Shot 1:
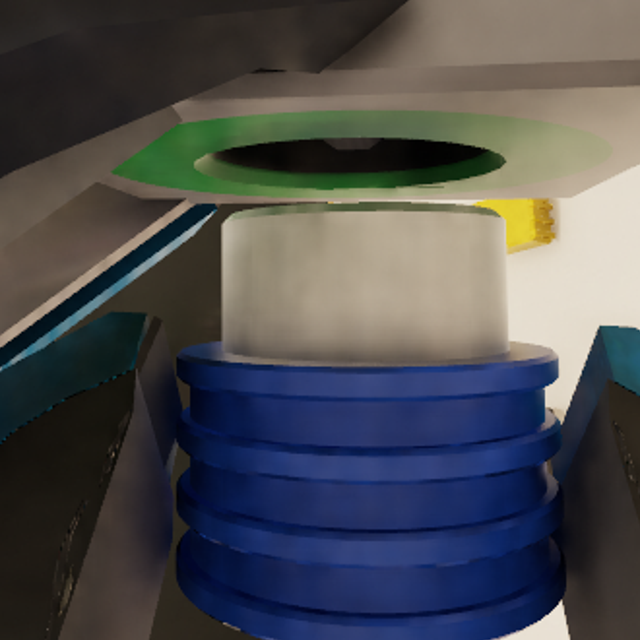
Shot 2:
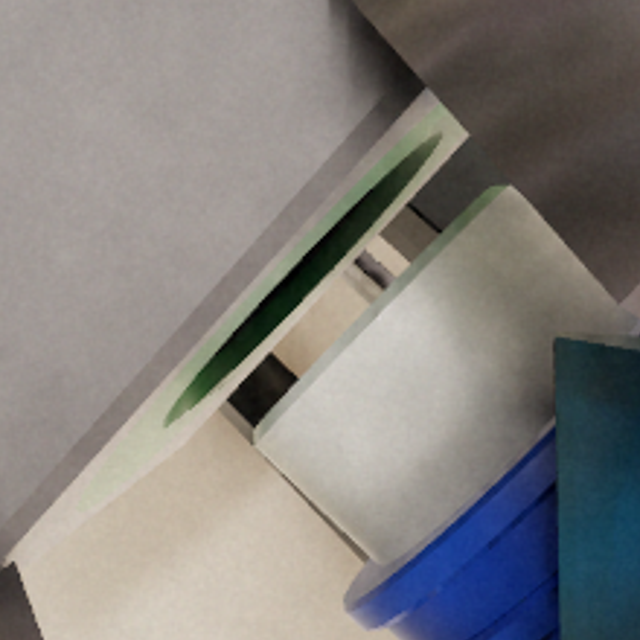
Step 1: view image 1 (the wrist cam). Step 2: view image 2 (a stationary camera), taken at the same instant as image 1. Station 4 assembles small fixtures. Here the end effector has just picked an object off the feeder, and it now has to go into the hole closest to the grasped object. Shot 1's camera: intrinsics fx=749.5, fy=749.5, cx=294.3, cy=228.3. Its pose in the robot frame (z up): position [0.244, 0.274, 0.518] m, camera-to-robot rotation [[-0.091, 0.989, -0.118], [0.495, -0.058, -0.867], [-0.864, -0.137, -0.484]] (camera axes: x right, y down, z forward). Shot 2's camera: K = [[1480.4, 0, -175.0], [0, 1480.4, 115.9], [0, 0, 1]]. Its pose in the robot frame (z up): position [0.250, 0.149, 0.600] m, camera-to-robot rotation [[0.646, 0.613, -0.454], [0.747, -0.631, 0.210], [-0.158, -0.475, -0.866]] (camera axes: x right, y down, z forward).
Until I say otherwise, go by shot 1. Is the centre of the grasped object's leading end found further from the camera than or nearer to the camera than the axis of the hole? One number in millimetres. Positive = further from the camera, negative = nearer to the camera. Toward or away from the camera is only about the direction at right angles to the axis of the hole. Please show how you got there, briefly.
Shot 1: leading end at (361, 216), hole at (345, 166)
Shot 2: leading end at (371, 310), hole at (299, 280)
Let g be the gap along the axis, d the offset away from shot 1's camera, and s the offset to the right in shot 1
s ≈ 1.7 mm
In shot 1 it looks 5.7 mm out along the axis: 0.99 g + 0.16 d = 5.7
In shot 2 it looks -2.2 mm across the axis (down is positive): 0.97 d - 0.23 s = -2.2
Solving: g = 6.1 mm, d = -1.9 mm
Answer: -1.9
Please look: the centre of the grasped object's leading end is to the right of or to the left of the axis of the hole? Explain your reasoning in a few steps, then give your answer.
Leading end at (361, 216), hole at (345, 166)
Gap along the axis ≈ 6.1 mm
Pushed straight in, it lands at (360, 163)
Its miss has a component of 14.4 px to the right
Scale that way ≈ 8.55 px/mm
Offset = 14.4 / 8.55 = 1.7 mm
Answer: right
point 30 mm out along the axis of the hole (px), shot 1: (350, 423)
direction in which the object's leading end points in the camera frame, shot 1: [-0.01, -1.00, 0.07]
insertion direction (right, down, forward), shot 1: [-0.01, -1.00, 0.08]
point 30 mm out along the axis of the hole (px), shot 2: (583, 529)
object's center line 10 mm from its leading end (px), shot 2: (463, 391)
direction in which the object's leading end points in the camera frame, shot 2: [-0.67, -0.65, 0.36]
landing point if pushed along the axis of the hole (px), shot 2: (317, 263)
